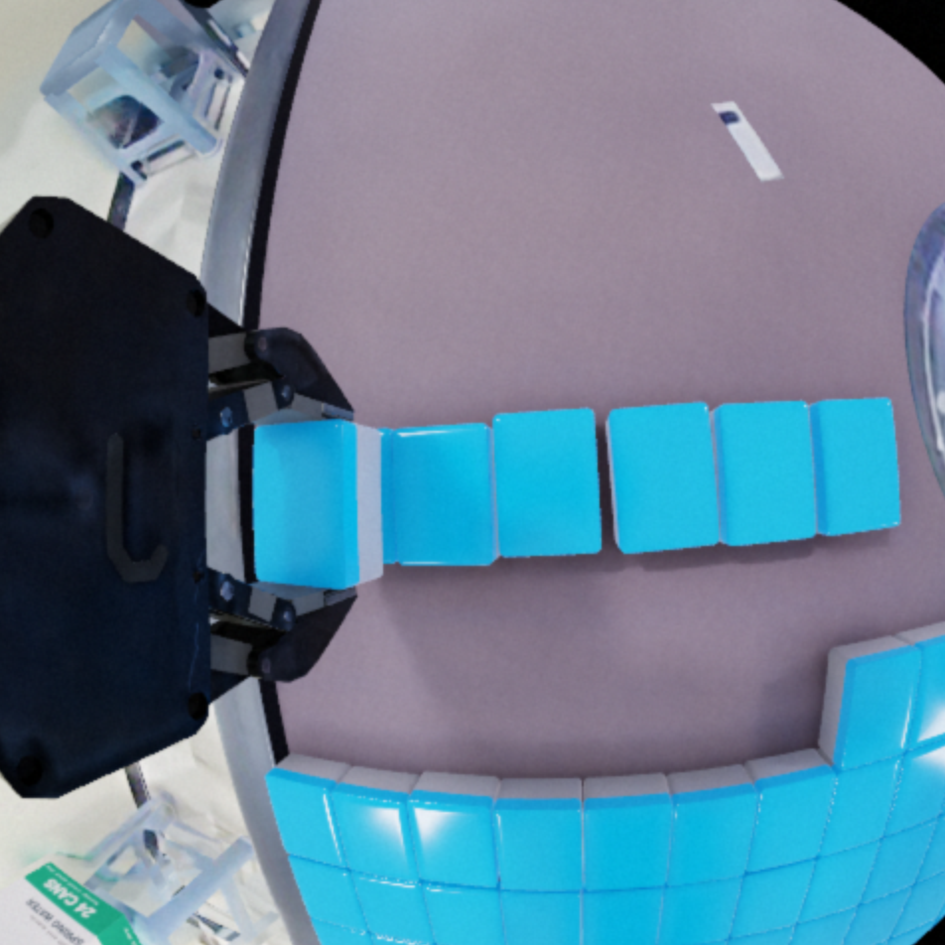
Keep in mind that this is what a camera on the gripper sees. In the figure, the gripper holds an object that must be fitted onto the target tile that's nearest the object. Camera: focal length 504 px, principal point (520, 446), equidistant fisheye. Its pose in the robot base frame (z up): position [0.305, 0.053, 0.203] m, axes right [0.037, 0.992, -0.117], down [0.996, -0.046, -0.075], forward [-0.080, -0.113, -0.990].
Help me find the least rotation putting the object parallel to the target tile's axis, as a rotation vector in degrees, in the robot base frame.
[-4, 1, 0]

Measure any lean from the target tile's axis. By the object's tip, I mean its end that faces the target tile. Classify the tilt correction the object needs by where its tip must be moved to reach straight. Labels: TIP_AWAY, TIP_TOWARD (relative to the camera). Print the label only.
TIP_AWAY

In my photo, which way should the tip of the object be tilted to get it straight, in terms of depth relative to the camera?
Away from the camera

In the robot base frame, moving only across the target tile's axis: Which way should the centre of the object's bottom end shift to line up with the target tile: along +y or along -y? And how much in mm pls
2 mm -y

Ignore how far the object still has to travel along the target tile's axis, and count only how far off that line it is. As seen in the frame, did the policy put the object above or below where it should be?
Below

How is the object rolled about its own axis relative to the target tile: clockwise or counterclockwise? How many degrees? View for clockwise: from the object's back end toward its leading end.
1° clockwise

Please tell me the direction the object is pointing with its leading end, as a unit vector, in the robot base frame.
[0.02, 0.08, -1.00]

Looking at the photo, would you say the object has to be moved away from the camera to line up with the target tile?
Yes

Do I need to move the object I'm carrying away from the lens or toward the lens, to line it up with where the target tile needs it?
I need to move it away from the lens.

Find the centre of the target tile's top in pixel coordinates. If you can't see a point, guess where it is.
(348, 497)

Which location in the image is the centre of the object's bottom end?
(338, 503)

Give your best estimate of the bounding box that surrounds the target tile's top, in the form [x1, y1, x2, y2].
[307, 427, 395, 564]

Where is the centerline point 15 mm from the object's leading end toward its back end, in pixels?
(314, 503)

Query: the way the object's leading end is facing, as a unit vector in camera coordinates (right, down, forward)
[0.19, 0.09, 0.98]

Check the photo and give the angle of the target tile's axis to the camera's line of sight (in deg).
26

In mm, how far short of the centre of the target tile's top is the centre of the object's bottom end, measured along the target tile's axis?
13 mm

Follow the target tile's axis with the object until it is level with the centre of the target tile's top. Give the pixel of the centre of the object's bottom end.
(353, 502)

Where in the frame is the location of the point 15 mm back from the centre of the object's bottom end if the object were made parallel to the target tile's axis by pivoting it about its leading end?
(317, 504)
